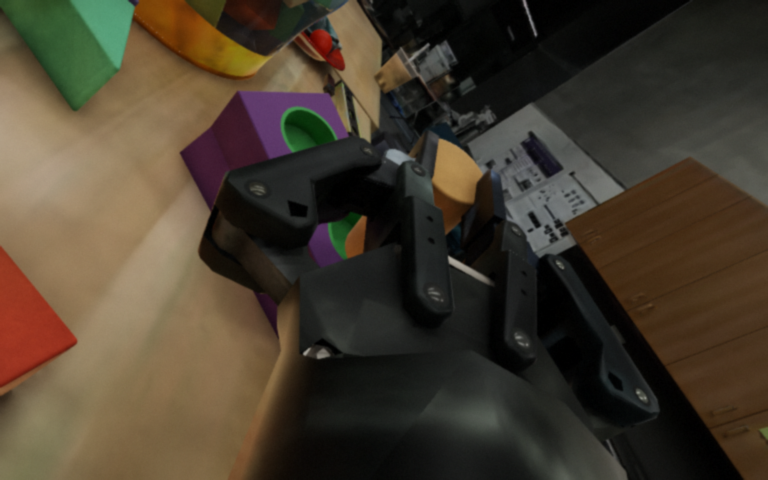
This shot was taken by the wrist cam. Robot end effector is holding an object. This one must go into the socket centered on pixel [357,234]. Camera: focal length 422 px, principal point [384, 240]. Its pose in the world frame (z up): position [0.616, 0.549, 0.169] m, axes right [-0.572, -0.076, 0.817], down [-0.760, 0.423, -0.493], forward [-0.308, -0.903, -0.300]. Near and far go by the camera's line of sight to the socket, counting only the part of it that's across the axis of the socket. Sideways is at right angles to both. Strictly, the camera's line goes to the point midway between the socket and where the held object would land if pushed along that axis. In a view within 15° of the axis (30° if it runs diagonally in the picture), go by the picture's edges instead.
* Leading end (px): [374, 254]
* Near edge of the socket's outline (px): [336, 245]
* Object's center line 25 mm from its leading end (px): [396, 230]
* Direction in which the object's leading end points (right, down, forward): [-0.48, 0.53, 0.70]
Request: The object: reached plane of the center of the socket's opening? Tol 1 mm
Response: No
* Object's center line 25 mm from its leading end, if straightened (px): [405, 239]
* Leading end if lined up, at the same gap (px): [382, 220]
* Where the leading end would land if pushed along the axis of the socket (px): [348, 268]
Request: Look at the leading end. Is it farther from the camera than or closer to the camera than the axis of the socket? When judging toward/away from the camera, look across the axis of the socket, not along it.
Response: Closer
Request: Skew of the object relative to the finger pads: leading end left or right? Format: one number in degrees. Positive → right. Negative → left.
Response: -1
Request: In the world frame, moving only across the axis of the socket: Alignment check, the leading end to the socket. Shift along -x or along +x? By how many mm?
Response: 8.2 mm +x
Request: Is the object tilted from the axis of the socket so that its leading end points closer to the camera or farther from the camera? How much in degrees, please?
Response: 5° farther
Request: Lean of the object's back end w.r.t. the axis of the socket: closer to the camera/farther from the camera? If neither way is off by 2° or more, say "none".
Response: Closer
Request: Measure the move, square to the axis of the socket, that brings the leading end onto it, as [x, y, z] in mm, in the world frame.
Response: [8.2, -23.0, 9.1]
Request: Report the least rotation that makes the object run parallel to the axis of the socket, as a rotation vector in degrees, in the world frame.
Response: [0, -14, 6]
